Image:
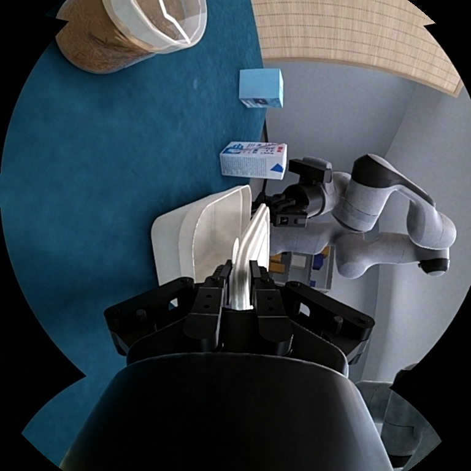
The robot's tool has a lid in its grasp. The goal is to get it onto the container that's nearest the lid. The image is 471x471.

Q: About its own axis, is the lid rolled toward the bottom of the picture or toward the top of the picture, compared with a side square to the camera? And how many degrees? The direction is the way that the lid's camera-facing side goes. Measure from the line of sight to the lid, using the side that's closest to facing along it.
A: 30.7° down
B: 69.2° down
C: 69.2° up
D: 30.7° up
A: A

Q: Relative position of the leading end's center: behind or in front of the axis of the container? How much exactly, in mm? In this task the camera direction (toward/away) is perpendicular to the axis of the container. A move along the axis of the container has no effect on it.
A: Hard to tell from this view: somewhere between 4 mm in front and 14 mm behind. I'd look again from closer, or from another side.

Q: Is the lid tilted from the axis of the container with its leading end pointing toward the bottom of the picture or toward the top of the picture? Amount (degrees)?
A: 5.1° down

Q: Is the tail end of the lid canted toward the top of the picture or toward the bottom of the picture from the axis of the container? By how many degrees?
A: 5.1° up
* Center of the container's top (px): (231, 246)
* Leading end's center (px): (253, 267)
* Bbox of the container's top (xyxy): [189, 182, 252, 340]
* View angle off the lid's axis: 80.9°
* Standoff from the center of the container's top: 30 mm
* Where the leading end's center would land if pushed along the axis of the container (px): (230, 263)
